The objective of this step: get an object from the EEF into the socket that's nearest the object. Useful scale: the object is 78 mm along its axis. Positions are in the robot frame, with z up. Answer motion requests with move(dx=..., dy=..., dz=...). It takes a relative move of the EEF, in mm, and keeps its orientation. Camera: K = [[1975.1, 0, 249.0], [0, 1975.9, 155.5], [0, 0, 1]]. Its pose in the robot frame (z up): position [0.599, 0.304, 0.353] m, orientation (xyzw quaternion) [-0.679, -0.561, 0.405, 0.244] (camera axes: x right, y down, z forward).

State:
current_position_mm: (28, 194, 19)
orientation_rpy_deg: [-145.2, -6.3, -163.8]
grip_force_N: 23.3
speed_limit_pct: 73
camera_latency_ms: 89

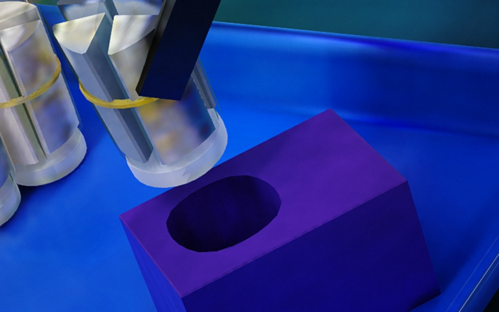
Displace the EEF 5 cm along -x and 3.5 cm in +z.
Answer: move(dx=-50, dy=0, dz=35)

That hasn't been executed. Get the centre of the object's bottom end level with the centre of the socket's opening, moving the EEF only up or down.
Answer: move(dx=0, dy=0, dz=-19)
